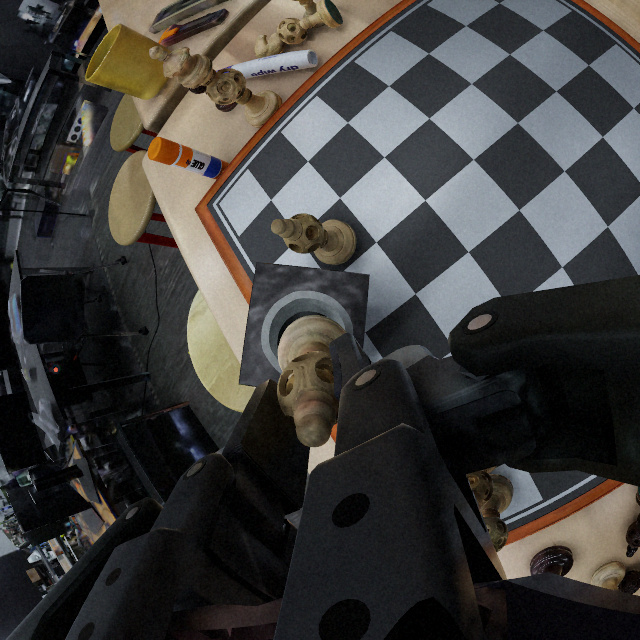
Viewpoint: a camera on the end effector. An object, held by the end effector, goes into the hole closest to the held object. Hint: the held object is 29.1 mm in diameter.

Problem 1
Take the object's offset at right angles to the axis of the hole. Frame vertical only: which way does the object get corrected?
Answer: Toward the top
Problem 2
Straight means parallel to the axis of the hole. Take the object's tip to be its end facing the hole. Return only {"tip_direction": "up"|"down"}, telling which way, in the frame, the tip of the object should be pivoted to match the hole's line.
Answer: {"tip_direction": "down"}
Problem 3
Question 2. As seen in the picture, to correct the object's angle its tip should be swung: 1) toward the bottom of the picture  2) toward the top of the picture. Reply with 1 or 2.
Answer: 1
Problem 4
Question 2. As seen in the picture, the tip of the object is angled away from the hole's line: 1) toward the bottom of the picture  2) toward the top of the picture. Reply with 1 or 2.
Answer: 2
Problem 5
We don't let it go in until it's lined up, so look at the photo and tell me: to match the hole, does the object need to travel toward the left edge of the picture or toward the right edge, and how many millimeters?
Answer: Toward the left edge, 3.3 mm
